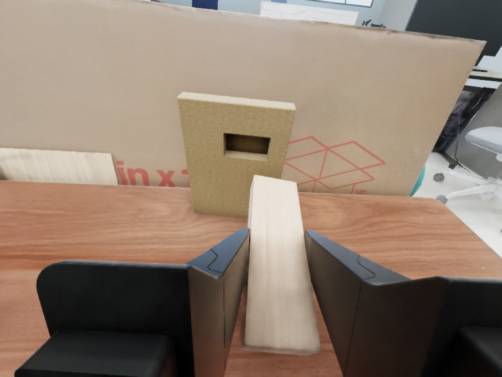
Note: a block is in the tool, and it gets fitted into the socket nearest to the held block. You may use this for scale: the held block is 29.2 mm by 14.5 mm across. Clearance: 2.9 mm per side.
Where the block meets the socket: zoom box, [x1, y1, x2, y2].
[140, 67, 450, 377]
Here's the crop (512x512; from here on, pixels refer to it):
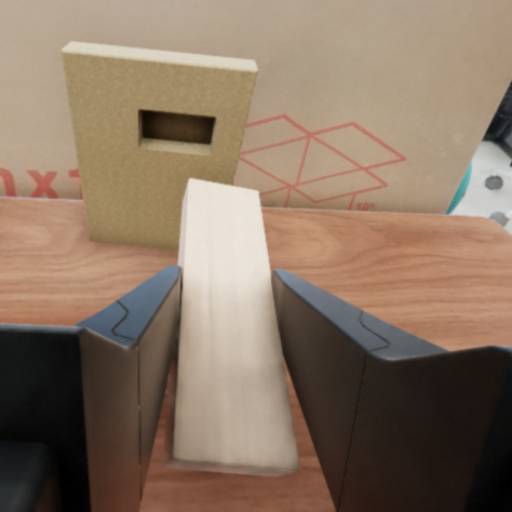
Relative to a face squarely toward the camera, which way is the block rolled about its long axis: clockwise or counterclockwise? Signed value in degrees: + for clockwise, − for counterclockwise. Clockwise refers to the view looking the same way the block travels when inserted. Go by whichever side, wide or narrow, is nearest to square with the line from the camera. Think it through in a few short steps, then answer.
Across its leading end, its midline runs from (185, 189) to (253, 201)
Square to the camera, that would run from (184, 197) to (255, 194)
So it's rolled about 17° clockwise
Answer: 17
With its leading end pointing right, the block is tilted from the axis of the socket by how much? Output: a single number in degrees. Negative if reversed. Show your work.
Leading end at (219, 195)
50 mm back along its center line: (223, 308)
If it were straight, that would be at (223, 299)
The difference has a component of 1.6 px right
At about 3.26 px/mm, that's 1.6 / 3.26 = 0.5 mm
Its tail end leans asin(0.5 / 50) = 1° that way, so its leading end points left
Answer: -1
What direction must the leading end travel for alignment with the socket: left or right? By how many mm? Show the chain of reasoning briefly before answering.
Leading end at (219, 195), socket at (176, 133)
Gap along the axis ≈ 28.7 mm
Pushed straight in, it lands at (218, 158)
Its miss has a component of 43.5 px right
Scale that way ≈ 2.12 px/mm
Offset = 43.5 / 2.12 = 20.5 mm
Answer: left, 20.5 mm
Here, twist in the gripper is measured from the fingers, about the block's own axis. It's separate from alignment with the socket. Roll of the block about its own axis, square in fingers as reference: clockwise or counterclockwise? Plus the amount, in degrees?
clockwise, 12°
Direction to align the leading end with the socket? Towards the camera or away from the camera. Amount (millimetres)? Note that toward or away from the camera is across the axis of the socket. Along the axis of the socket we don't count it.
towards, 12.4 mm
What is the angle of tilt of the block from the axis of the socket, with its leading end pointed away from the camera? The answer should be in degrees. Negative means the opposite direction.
-6
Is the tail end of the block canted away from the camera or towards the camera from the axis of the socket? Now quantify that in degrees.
away, 6°
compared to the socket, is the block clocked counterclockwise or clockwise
clockwise
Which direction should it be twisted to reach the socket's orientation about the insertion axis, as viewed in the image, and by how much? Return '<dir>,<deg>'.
counterclockwise,7
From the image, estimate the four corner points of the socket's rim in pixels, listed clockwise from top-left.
(138, 109), (217, 117), (210, 155), (138, 148)
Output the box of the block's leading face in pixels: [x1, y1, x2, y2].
[182, 177, 259, 213]
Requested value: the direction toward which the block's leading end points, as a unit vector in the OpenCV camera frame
[0.05, -0.71, 0.70]
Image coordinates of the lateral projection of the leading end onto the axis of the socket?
(170, 168)
